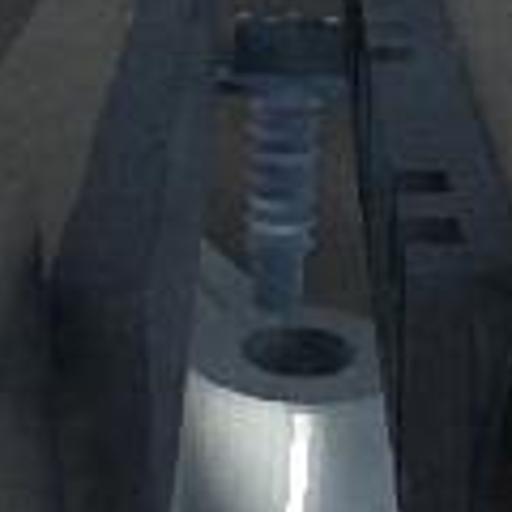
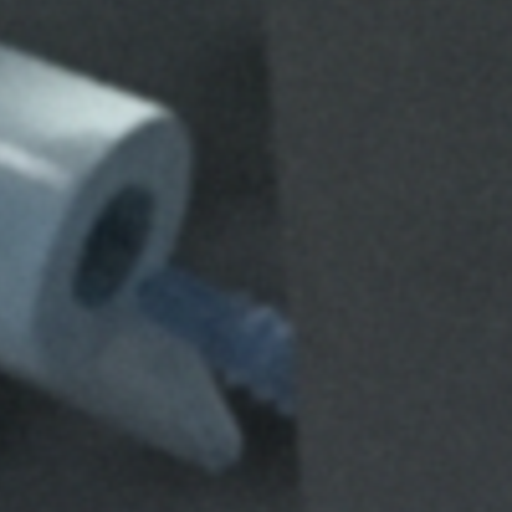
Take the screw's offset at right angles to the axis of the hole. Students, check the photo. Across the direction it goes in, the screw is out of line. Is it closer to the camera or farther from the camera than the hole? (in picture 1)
Farther
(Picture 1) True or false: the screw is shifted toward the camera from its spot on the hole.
False
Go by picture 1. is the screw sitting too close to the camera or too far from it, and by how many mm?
too far from the camera, 3.8 mm
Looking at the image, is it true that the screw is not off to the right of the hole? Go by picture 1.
Yes
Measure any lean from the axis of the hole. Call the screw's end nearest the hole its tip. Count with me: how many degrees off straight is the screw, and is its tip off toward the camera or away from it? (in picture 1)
8.8 degrees, toward the camera.
